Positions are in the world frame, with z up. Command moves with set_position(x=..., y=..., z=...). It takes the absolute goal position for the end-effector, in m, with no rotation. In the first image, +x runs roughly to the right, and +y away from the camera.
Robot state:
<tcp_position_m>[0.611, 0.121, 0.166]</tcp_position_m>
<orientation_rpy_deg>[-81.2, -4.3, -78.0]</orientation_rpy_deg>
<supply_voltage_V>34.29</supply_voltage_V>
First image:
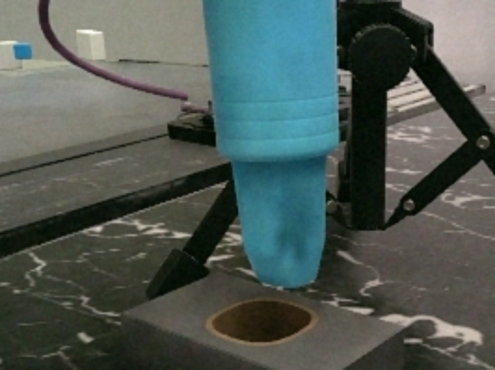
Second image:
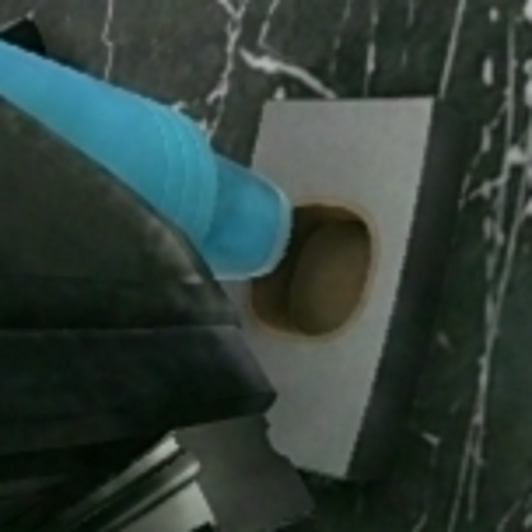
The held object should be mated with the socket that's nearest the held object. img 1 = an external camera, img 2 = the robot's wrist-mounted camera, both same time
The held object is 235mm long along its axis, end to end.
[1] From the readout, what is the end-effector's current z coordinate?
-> 0.166
